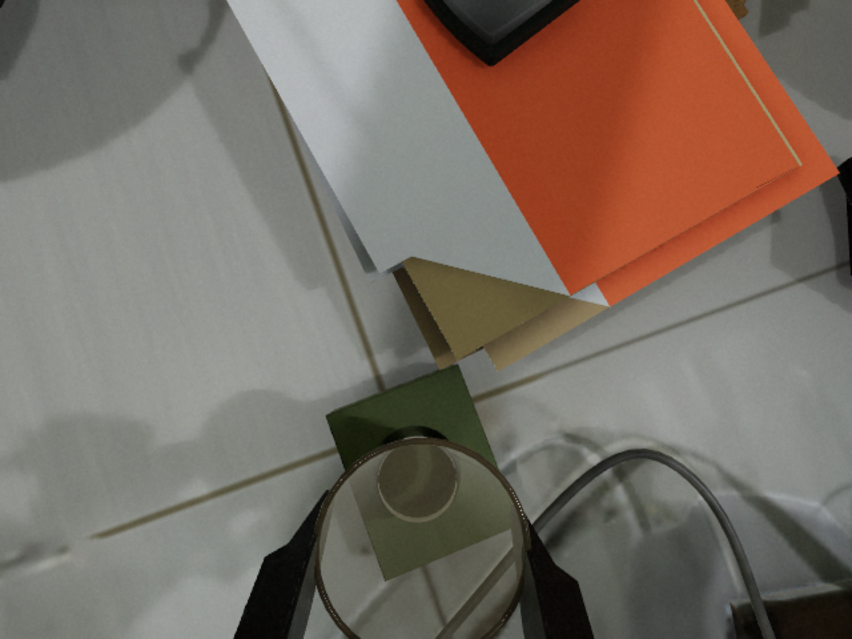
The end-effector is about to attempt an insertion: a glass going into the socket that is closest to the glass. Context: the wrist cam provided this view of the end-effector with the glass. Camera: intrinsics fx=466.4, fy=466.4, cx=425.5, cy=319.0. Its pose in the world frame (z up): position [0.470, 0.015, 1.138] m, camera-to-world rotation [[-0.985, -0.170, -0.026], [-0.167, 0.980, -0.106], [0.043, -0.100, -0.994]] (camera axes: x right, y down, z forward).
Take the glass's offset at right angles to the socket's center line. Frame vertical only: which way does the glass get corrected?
Toward the top
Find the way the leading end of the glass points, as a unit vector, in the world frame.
[-0.01, 0.00, -1.00]
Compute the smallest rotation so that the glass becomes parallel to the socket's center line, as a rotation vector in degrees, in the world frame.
[0, -1, 0]
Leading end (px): (417, 477)
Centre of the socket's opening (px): (415, 472)
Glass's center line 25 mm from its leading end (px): (418, 490)
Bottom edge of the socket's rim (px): (415, 520)
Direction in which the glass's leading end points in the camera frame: [-0.03, 0.10, 0.99]
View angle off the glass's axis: 13°
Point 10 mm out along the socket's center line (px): (415, 477)
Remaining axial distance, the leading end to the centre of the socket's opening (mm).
Unclear from nearly end-on: probably 0 to 16 mm. A side view would help.
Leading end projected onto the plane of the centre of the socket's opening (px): (417, 474)
